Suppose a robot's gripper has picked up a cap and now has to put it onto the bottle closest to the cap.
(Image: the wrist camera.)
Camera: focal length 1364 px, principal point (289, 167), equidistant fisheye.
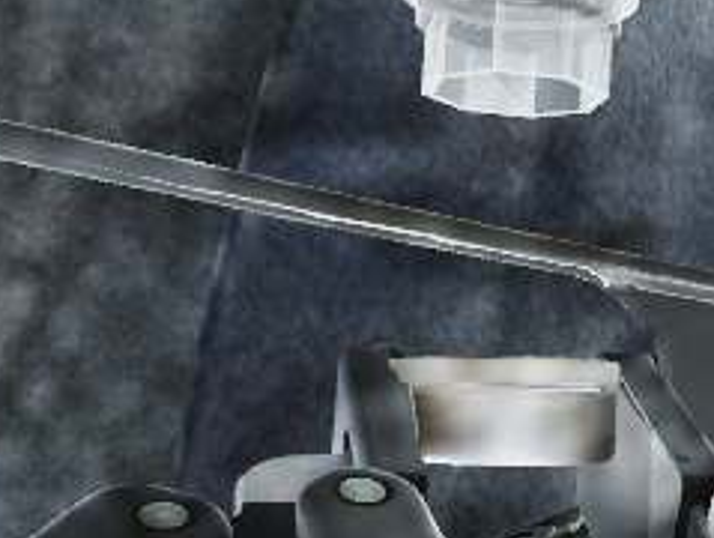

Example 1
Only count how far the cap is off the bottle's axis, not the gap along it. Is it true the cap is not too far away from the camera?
No
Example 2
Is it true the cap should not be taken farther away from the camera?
Yes
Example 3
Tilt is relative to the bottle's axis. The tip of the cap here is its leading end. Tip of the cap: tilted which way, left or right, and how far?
4° to the left
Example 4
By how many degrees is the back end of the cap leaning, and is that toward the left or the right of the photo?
4°, toward the right.
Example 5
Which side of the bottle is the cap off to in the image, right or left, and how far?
Right, 1 mm
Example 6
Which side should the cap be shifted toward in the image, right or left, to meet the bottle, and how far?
Left, 1 mm
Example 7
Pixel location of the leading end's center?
(501, 362)
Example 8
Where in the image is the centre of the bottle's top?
(514, 94)
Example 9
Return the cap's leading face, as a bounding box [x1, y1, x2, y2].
[383, 356, 618, 368]
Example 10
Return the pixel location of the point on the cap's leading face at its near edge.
(502, 356)
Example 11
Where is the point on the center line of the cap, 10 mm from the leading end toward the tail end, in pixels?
(499, 445)
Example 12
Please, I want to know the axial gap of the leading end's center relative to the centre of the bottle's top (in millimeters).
32 mm
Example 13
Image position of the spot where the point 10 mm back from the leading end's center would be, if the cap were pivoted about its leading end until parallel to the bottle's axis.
(494, 445)
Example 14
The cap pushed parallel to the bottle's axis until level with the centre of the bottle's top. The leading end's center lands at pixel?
(519, 103)
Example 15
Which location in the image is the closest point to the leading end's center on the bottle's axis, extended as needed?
(496, 360)
